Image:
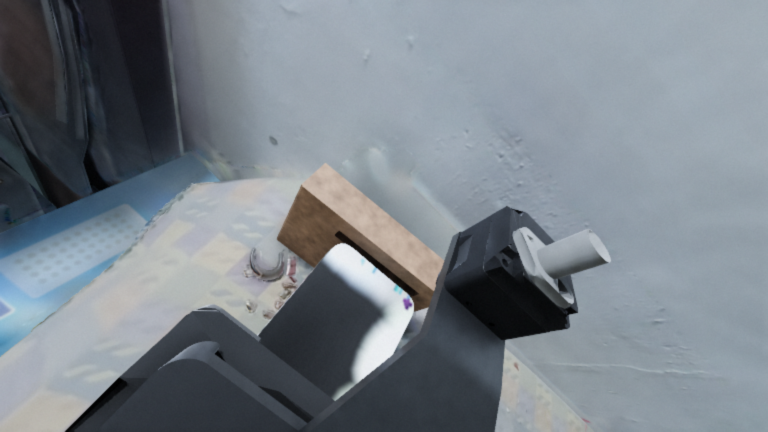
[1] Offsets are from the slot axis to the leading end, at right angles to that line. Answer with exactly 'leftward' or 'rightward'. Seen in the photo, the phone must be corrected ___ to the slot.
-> leftward
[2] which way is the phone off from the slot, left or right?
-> right
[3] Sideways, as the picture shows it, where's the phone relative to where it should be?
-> Too far right
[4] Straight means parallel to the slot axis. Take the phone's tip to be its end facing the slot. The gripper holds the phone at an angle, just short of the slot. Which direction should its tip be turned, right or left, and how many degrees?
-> Left, 4 degrees
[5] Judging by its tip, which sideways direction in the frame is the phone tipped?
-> Right
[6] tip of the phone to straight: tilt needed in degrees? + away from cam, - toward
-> +6°
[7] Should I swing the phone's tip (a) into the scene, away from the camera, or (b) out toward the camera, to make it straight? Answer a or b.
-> a
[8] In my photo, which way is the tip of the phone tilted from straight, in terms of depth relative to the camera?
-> Toward the camera
